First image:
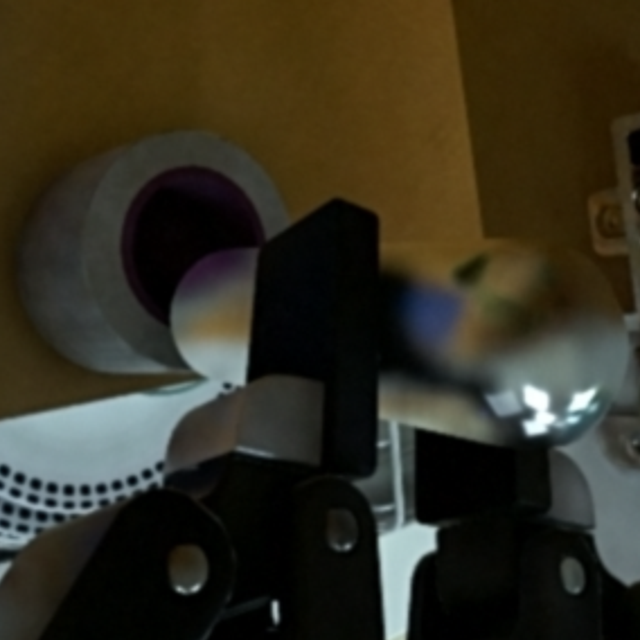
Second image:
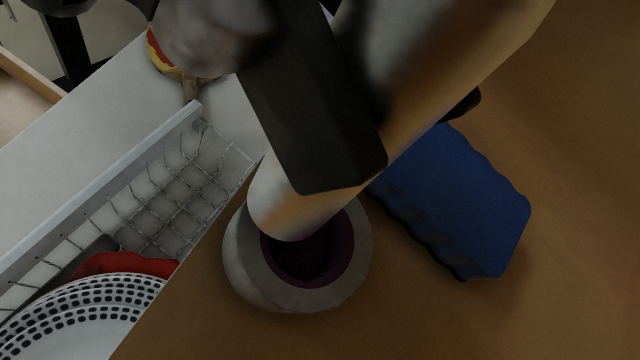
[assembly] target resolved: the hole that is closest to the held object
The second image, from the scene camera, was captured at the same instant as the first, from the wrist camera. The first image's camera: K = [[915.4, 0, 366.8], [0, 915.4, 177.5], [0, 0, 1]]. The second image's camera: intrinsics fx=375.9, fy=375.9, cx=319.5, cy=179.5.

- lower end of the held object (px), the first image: (229, 314)
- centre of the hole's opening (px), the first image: (198, 248)
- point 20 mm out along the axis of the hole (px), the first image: (252, 237)
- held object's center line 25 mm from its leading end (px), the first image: (291, 320)
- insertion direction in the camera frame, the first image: [-0.66, 0.16, 0.73]
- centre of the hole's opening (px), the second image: (309, 236)
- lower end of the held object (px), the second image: (285, 204)
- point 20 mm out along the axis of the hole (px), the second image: (331, 225)
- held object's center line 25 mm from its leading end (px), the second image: (312, 168)
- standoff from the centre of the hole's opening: 10.1 mm
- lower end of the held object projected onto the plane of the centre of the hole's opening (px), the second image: (277, 211)
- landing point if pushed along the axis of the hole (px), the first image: (202, 316)

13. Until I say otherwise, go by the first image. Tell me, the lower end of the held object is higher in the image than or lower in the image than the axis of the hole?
lower

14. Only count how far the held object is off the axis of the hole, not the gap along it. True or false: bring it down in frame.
False

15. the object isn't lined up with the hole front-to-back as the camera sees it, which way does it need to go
back, away from the camera

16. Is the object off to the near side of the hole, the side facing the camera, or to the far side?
near

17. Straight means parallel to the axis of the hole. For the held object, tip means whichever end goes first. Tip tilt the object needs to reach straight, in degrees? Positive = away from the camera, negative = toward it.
-7.6°

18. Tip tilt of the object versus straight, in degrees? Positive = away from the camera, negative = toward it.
+7.6°

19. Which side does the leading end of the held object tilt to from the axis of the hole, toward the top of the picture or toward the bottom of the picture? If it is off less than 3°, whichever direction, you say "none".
up

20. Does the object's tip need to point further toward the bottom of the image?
Yes

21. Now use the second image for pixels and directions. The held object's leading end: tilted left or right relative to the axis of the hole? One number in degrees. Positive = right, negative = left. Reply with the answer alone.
-0.4
